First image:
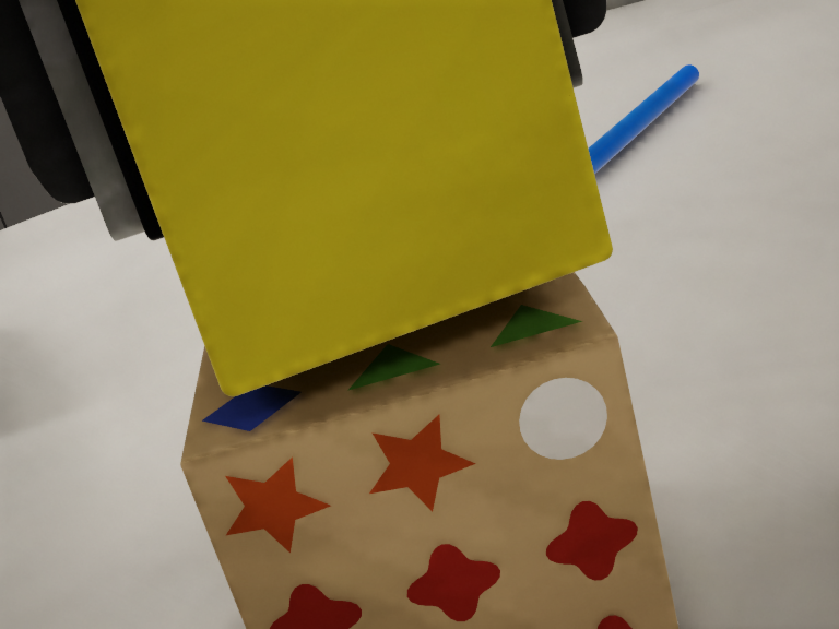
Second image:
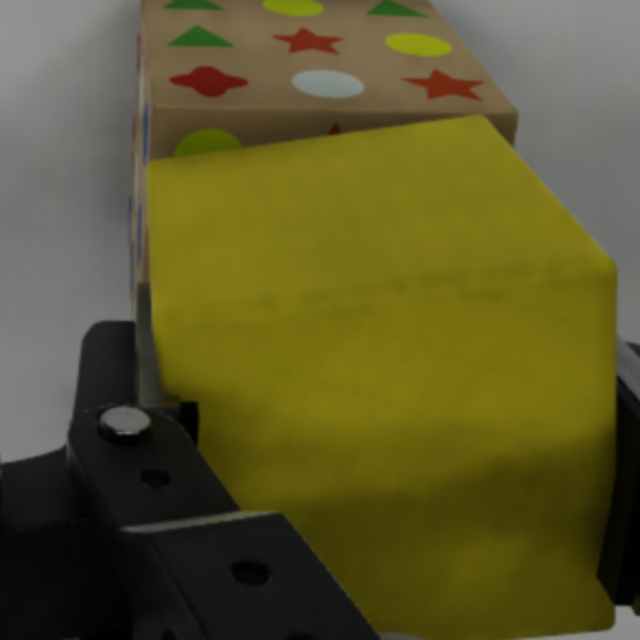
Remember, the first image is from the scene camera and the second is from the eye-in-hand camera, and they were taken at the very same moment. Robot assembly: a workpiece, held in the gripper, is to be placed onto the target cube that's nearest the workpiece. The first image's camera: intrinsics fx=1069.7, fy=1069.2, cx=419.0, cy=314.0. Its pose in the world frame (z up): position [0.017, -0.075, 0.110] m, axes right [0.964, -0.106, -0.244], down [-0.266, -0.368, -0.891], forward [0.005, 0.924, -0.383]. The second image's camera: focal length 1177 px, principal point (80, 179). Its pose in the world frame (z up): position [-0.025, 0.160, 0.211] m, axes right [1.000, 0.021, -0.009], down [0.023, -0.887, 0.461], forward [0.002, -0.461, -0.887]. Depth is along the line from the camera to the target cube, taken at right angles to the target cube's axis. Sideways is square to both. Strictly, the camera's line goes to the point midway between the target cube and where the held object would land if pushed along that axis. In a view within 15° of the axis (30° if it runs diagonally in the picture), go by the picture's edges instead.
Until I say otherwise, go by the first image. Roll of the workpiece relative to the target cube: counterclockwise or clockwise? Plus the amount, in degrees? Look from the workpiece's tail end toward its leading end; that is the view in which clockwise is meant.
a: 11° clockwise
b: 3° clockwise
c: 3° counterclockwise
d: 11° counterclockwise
d
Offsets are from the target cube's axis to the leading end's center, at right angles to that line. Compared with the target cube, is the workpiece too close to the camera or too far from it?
Too close
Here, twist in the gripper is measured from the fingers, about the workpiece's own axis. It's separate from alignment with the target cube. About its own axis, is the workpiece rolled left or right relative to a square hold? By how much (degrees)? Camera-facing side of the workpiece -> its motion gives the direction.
right, 10°
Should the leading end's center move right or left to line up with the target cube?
left
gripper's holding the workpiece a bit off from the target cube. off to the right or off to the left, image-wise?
to the right
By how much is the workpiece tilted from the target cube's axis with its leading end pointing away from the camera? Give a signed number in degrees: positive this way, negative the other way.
-6
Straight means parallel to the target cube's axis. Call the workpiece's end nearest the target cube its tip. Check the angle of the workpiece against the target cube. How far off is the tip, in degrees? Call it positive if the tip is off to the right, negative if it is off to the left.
+2°
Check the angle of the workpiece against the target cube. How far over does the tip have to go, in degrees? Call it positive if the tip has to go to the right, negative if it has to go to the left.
-2°
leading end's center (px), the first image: (382, 287)
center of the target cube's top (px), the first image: (383, 310)
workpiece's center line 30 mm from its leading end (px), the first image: (315, 74)
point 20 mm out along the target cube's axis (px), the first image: (345, 176)
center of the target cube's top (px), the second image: (318, 268)
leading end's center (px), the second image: (326, 286)
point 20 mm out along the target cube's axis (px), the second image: (342, 343)
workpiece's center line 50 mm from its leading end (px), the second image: (396, 484)
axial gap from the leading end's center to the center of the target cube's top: 3.7 mm
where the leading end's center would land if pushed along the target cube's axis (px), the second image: (322, 273)
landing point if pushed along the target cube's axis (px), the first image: (389, 311)
